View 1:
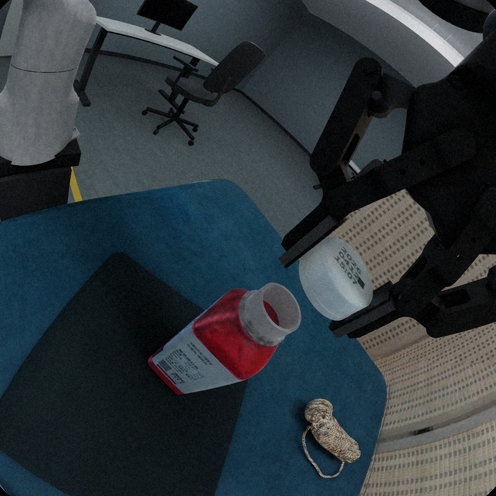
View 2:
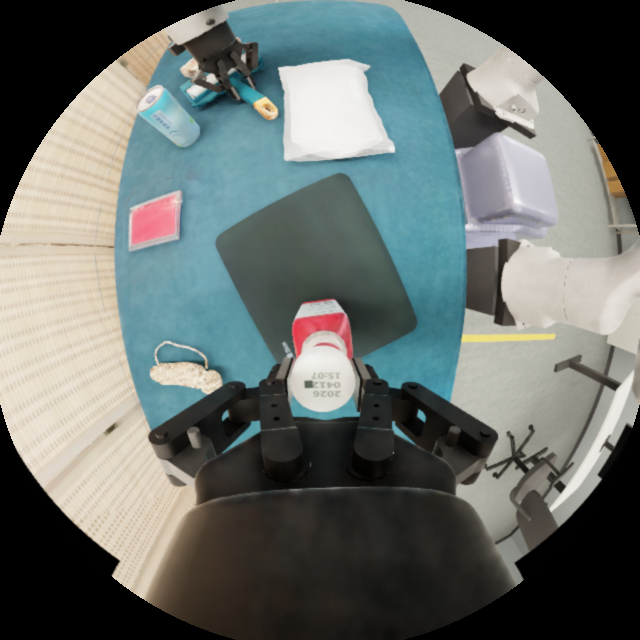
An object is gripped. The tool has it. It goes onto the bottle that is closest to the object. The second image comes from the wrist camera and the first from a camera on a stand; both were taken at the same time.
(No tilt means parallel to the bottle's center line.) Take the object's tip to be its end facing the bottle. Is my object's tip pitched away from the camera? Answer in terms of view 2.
Yes.
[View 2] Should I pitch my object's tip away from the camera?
No.
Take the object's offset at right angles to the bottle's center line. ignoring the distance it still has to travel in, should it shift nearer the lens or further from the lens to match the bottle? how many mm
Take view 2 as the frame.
further from the lens, 3 mm
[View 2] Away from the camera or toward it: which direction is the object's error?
Toward the camera.
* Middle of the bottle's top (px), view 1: x=282, y=306
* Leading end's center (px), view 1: x=326, y=284
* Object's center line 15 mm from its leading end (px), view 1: x=348, y=271
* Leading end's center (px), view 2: x=322, y=374
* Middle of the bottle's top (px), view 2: x=324, y=359
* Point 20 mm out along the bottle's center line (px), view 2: x=325, y=369
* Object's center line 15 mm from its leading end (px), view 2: x=322, y=383
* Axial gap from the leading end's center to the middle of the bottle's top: 34 mm
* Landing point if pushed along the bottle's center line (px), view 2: x=321, y=356
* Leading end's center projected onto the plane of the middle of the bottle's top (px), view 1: x=282, y=311
